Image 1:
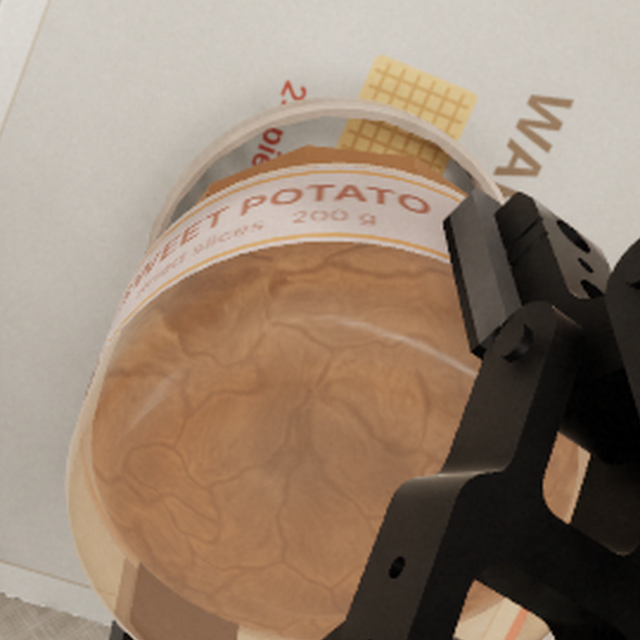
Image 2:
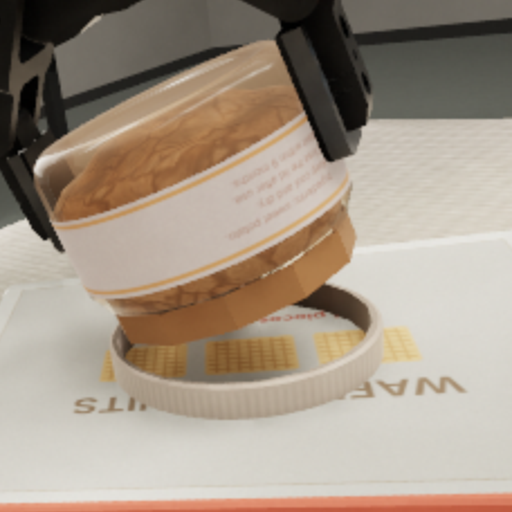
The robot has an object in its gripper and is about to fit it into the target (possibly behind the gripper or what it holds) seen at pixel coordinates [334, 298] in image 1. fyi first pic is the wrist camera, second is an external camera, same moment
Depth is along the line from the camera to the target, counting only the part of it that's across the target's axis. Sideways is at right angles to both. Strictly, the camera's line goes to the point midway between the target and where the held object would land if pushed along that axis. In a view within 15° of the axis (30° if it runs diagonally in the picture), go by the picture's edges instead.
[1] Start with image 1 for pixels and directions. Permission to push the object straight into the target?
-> Not yet. Tilt the object's tail end 12° right and 10° to the near side, pivoting on its leading end. Move the object 1.0 mm right. Then guide it straight in.
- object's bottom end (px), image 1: [337, 320]
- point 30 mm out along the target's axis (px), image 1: [353, 347]
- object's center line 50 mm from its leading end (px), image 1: [328, 488]
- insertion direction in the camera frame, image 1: [-0.05, -0.27, 0.96]
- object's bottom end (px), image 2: [232, 283]
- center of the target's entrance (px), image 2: [238, 324]
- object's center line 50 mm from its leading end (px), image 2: [168, 139]
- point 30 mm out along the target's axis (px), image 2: [228, 236]
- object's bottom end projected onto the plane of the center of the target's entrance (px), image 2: [236, 323]
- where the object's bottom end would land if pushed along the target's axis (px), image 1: [329, 299]
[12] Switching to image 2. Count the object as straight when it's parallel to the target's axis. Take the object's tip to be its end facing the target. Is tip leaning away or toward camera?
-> toward
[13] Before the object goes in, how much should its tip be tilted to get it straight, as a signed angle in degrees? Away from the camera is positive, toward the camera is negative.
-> +3°
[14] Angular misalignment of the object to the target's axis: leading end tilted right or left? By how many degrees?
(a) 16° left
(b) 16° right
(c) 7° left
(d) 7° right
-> b
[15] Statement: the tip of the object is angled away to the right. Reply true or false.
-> true
